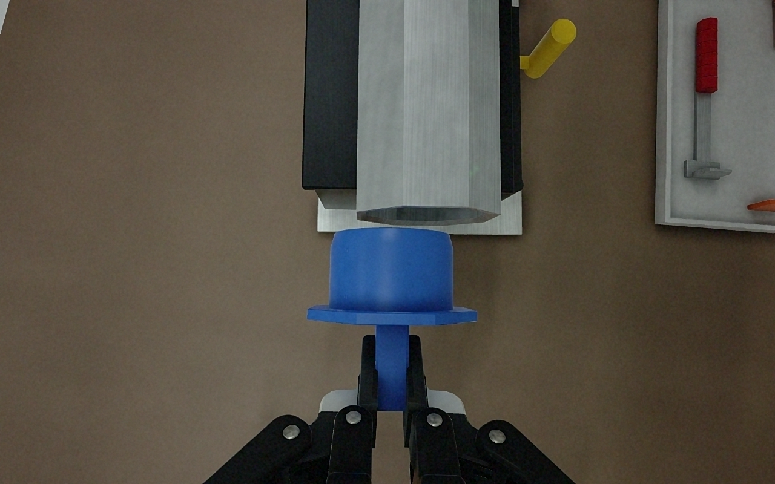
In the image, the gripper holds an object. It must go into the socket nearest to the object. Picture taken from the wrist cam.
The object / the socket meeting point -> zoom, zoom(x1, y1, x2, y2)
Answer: zoom(180, 80, 560, 460)
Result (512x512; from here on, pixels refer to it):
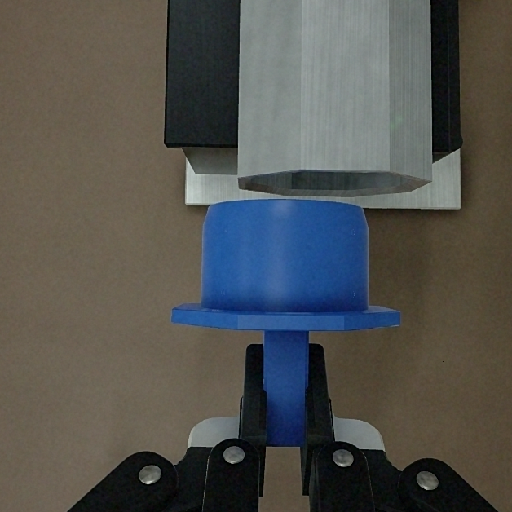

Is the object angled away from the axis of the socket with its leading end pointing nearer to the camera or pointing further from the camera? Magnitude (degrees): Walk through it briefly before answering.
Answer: If it were straight, the object would be seen about 84° from end-on
It's seen about 84° from end-on
Its back end leans 84 - 84 = 0°
Answer: 0 degrees

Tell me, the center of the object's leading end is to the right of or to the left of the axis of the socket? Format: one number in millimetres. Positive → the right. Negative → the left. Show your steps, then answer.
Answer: Leading end at (285, 208), socket at (330, 185)
Gap along the axis ≈ 8.4 mm
Pushed straight in, it lands at (286, 180)
Its miss has a component of 44.2 px to the left
Scale that way ≈ 3.26 px/mm
Offset = 44.2 / 3.26 = 13.6 mm
Answer: -13.6

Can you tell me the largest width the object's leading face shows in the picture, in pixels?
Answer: 157 px

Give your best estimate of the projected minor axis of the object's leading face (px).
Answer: 17 px

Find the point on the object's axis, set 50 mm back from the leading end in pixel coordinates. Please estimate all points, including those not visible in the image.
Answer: (283, 380)

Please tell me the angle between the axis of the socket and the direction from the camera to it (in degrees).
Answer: 82 degrees

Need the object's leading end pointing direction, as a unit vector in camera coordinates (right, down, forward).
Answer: [0.01, -1.00, 0.09]
